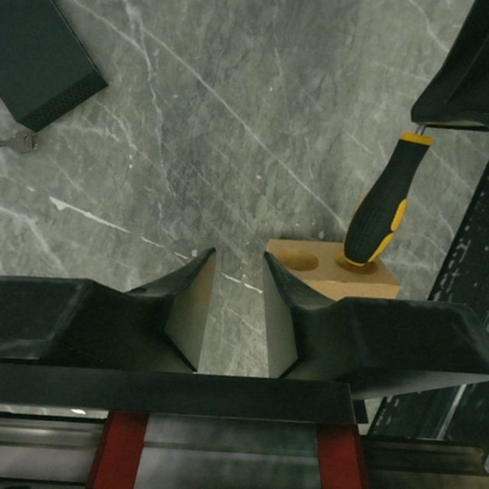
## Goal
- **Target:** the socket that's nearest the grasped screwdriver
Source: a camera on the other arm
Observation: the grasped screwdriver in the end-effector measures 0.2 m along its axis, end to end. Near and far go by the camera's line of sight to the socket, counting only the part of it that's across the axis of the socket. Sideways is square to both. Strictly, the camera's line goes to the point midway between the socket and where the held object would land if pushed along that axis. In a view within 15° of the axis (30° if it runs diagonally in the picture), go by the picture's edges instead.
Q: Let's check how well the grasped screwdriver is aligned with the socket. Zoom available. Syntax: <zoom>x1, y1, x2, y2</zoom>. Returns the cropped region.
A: <zoom>260, 110, 460, 310</zoom>
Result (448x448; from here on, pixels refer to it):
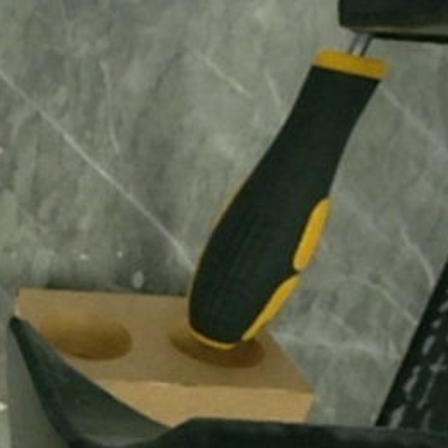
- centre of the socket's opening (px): (213, 341)
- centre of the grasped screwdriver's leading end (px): (211, 336)
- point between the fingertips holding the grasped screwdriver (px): (362, 43)
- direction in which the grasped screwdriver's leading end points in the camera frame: [-0.18, 0.84, 0.50]
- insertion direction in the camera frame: [-0.03, 0.86, 0.52]
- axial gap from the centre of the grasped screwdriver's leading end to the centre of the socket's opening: 3.1 mm
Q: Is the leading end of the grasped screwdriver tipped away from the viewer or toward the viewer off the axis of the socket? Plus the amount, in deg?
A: toward, 5°
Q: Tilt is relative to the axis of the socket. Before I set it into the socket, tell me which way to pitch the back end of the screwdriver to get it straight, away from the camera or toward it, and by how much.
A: Toward the camera by 5°
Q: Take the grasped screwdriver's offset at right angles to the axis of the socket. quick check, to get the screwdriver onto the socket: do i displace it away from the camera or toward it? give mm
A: away from the camera, 2.5 mm
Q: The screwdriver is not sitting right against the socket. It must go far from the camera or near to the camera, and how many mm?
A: Far from the camera, by 2.5 mm.
